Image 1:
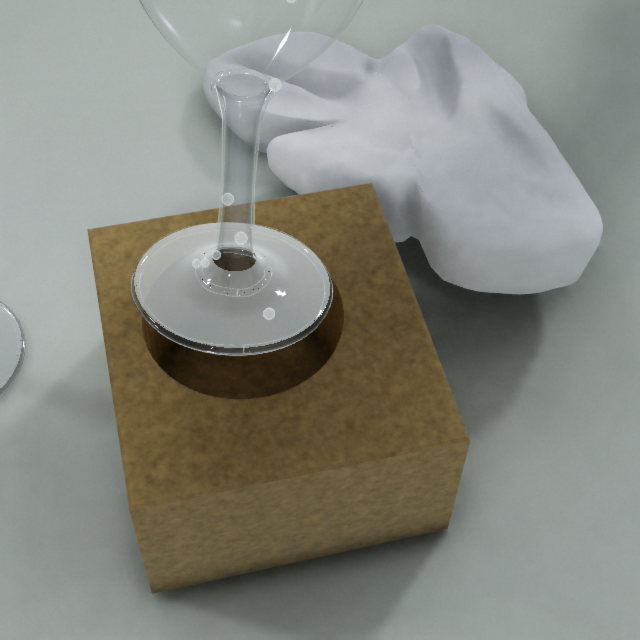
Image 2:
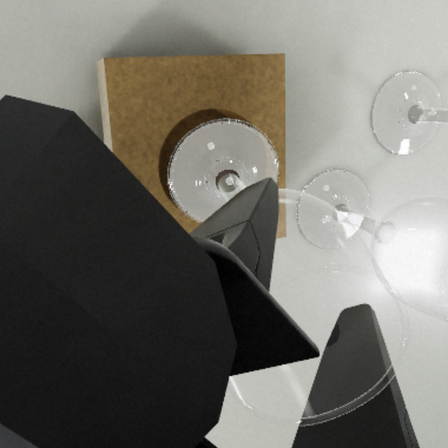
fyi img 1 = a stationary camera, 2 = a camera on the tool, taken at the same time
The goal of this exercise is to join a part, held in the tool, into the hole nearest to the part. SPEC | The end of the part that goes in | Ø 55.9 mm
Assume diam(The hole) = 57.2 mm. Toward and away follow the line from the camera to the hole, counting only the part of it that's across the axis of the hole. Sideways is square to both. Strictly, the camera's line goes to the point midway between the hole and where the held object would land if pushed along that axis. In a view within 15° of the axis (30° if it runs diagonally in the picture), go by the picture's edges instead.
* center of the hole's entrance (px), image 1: [243, 314]
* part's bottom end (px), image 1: [232, 288]
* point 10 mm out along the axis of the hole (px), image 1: [241, 292]
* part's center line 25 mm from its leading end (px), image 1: [237, 216]
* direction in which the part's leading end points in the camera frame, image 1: [-0.10, 0.75, 0.66]
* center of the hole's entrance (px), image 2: [214, 166]
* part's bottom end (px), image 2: [223, 173]
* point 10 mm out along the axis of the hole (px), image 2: [219, 169]
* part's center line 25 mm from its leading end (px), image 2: [232, 191]
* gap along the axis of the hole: 9.0 mm
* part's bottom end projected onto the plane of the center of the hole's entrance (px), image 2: [218, 171]
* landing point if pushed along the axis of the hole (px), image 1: [234, 308]

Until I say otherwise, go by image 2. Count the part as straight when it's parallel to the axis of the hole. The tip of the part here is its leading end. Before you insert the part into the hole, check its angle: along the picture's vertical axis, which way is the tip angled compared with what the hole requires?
Up

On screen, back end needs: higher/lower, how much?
Higher, 12°

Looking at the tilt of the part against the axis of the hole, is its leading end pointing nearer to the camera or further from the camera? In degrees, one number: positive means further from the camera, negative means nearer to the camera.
1

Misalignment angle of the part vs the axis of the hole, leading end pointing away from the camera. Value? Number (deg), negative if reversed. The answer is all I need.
1

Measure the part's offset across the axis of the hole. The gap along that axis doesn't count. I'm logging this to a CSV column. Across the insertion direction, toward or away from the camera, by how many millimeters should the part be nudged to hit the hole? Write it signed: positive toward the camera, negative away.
3.2

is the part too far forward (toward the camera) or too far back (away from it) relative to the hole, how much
too far back, 3.2 mm

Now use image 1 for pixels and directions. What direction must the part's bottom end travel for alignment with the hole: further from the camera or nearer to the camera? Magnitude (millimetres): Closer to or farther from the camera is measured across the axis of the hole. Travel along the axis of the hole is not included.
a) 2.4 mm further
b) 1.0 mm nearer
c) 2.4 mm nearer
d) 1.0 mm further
c

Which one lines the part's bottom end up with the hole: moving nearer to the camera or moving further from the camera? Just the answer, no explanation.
nearer
